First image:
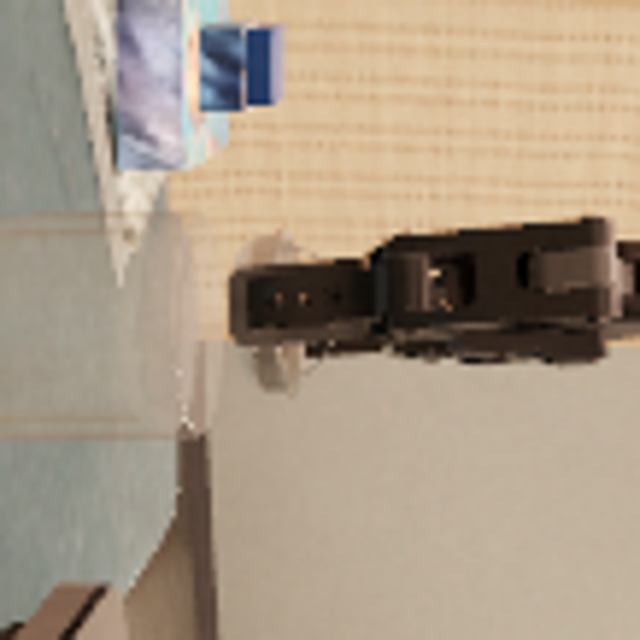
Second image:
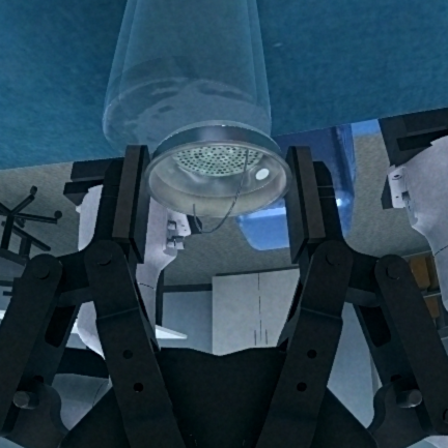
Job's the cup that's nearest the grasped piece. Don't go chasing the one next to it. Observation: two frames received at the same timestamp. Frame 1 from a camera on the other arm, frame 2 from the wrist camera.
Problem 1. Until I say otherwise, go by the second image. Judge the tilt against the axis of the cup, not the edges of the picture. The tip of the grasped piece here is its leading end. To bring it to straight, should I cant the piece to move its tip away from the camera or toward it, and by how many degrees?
Tip toward the camera, 3°
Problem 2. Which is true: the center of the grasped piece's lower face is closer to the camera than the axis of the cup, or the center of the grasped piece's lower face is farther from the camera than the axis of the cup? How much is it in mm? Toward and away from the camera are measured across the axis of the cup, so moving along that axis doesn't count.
closer, 3.9 mm
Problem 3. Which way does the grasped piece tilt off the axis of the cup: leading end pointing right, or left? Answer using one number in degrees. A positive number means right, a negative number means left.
0
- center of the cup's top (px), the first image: (200,323)
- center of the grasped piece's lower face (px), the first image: (240,315)
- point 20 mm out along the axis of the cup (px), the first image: (267,323)
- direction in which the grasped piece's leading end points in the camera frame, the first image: [-1.00, 0.03, 0.01]
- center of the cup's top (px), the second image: (186,134)
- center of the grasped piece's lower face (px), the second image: (217,150)
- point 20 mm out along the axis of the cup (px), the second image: (184,180)
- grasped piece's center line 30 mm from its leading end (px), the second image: (218,225)
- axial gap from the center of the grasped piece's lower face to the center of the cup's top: 9.6 mm
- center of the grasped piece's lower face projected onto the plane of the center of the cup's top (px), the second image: (217,129)
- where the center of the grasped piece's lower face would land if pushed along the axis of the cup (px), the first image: (209,315)
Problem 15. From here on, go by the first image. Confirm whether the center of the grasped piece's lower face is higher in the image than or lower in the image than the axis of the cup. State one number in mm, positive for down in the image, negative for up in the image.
-2.5
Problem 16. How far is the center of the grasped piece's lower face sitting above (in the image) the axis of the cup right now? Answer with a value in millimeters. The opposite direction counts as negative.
2.5
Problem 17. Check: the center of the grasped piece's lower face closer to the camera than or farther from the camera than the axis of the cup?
farther
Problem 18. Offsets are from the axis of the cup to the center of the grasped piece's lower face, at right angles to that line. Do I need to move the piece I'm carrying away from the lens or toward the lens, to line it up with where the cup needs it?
I need to move it toward the lens.
